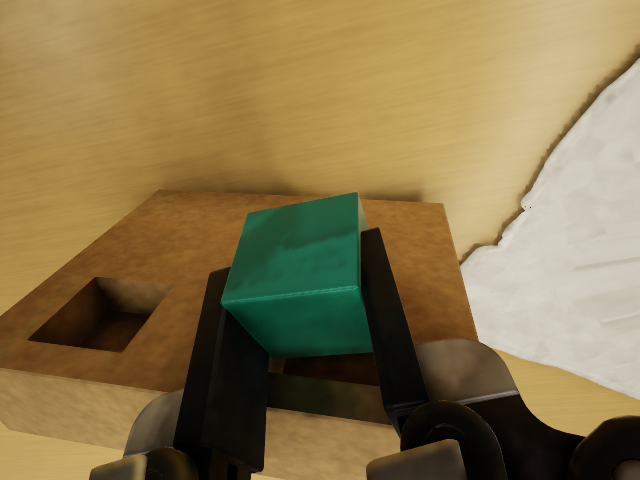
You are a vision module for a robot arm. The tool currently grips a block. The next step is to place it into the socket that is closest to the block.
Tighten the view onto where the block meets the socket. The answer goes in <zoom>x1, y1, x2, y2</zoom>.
<zoom>140, 100, 470, 430</zoom>
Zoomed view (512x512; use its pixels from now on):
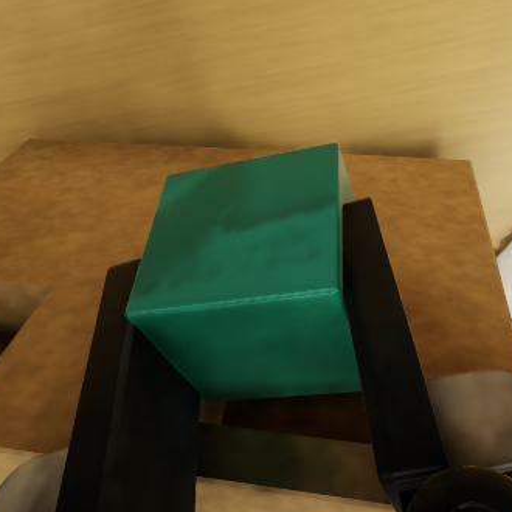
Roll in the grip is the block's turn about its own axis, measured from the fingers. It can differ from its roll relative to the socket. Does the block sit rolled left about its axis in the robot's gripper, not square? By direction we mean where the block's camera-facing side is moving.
yes
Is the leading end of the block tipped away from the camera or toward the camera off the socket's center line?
away
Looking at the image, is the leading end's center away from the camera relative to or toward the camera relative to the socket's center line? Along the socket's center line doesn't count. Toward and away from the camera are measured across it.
away
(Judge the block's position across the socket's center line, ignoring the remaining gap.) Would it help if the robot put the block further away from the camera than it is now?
No
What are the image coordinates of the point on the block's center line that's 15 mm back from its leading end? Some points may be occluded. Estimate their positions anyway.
[265, 273]
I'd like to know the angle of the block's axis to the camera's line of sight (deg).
36°
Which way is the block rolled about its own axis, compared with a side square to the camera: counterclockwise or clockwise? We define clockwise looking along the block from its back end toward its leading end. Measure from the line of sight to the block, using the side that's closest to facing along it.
clockwise
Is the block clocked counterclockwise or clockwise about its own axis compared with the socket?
counterclockwise
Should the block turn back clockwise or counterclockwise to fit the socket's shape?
clockwise
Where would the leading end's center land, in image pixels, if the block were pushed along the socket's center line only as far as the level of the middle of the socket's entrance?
[293, 351]
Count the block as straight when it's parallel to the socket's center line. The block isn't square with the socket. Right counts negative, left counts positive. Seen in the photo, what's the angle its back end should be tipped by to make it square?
-16°
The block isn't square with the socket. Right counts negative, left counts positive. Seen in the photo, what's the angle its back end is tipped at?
16°
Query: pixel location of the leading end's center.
[292, 323]
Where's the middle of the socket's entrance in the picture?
[297, 364]
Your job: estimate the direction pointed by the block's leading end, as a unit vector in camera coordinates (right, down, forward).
[0.30, 0.66, 0.69]
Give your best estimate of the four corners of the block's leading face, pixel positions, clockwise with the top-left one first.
[226, 271], [371, 251], [379, 391], [204, 403]
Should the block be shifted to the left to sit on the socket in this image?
No
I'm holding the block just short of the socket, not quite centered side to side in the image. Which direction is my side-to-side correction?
Rightward.
